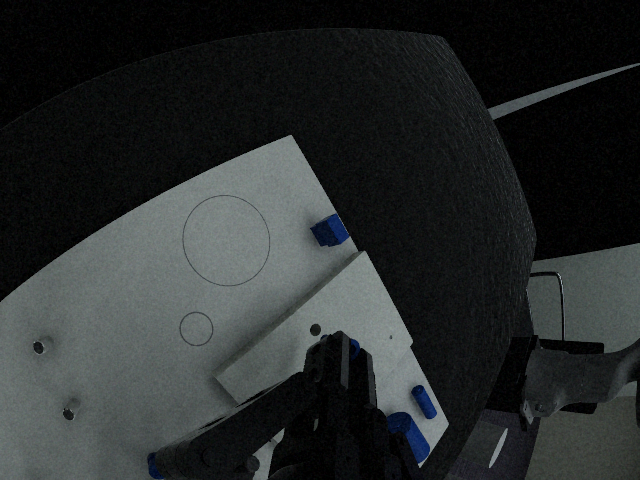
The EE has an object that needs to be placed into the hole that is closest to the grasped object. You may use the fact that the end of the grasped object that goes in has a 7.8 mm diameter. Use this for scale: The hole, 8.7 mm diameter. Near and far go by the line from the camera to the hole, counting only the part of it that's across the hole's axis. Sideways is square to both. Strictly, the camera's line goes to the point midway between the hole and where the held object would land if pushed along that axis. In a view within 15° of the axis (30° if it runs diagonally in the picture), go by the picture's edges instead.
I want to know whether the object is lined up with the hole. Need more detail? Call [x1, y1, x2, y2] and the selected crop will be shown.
[260, 290, 360, 390]
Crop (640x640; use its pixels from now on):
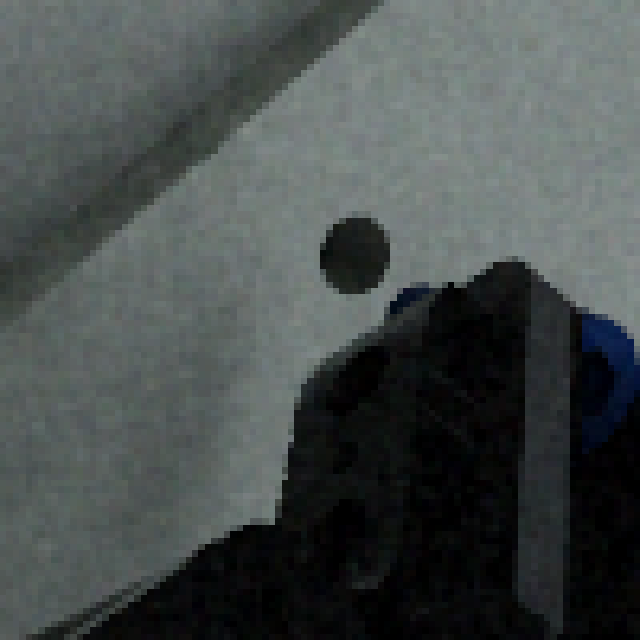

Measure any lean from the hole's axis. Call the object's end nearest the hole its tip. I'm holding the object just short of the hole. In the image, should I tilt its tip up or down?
Down

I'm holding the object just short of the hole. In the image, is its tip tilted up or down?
Up

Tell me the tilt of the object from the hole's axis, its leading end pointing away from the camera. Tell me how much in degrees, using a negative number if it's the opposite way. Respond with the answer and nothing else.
1.0

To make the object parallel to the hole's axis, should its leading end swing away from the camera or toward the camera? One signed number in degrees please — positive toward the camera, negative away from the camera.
1.0

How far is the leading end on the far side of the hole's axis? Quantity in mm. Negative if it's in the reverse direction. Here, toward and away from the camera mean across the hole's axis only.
-8.1

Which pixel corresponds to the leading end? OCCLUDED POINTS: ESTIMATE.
x=415, y=321

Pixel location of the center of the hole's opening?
x=356, y=255

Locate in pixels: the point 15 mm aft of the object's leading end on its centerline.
x=505, y=356

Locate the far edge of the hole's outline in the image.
x=389, y=262

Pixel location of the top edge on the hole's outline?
x=364, y=216

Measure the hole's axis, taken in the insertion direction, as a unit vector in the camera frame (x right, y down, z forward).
[-0.55, 0.16, 0.82]

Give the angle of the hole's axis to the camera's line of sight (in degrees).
33.3

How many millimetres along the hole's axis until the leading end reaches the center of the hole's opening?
24.8 mm

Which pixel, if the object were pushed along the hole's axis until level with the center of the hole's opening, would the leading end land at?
x=283, y=291
